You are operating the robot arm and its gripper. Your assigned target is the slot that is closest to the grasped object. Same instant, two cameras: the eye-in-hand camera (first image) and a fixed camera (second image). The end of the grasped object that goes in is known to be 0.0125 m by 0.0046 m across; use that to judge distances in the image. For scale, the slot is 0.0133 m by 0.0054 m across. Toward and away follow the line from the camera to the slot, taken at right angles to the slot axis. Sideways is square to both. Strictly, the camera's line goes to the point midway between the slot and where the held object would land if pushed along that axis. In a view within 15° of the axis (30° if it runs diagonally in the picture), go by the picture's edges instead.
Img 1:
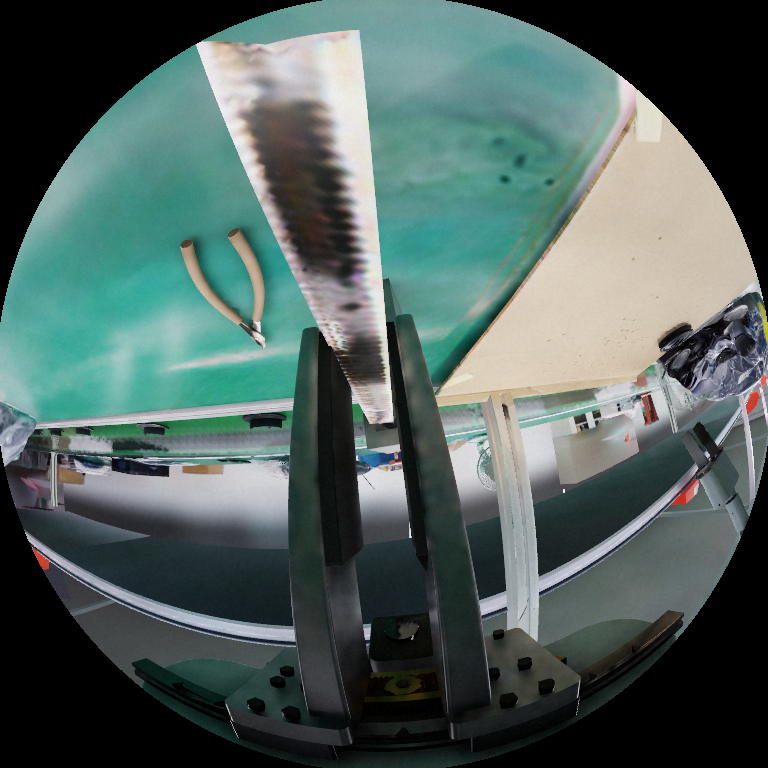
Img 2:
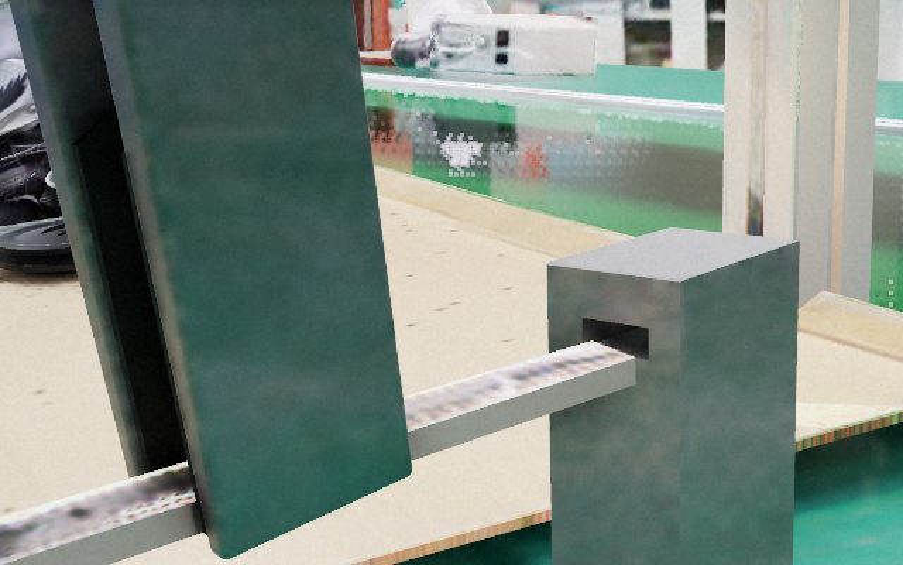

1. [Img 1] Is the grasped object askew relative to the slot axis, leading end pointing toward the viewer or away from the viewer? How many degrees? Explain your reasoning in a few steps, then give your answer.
Leading end at (381, 418)
50 mm back along its center line: (372, 382)
If it were straight, that would be at (341, 394)
The difference has a component of 18.7 px toward the viewer
At about 2.67 px/mm, that's 18.7 / 2.67 = 7.0 mm
Its rear end leans asin(7.0 / 50) = 8° that way, so its leading end points away from the viewer
Answer: away, 8°

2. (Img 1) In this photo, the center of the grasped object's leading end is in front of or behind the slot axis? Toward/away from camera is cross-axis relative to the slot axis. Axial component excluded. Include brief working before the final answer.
Img 1: leading end at (381, 418), slot at (387, 424)
Img 2: leading end at (616, 361), slot at (614, 338)
Let g be the gap along the axis, d the offset away from img 1's camera, and s the offset downward in img 1
s ≈ -0.9 mm
In img 1 it looks 4.2 mm out along the axis: 0.29 g + 0.96 d + 0.01 s = 4.2
In img 2 it looks 1.0 mm out along the axis: 0.6 g - 0.35 d - 0.72 s = 1.0
Solving: g = 2.7 mm, d = 3.6 mm
Answer: behind

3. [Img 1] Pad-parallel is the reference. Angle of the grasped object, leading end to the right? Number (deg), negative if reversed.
0

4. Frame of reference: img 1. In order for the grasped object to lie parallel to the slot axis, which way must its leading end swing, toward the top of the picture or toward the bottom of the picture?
up

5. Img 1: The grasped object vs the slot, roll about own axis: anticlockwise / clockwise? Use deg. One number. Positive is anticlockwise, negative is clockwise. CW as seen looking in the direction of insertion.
-1
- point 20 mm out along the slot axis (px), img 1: (376, 418)
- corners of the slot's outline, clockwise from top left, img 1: (374, 421), (399, 416), (400, 427), (376, 431)
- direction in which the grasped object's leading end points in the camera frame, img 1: [0.05, 0.36, 0.93]
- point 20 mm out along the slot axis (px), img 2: (543, 365)
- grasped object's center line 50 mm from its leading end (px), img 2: (365, 439)
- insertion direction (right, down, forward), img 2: [0.65, -0.18, 0.74]
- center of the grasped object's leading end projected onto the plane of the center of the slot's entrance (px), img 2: (625, 357)
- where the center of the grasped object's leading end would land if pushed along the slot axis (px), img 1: (382, 419)
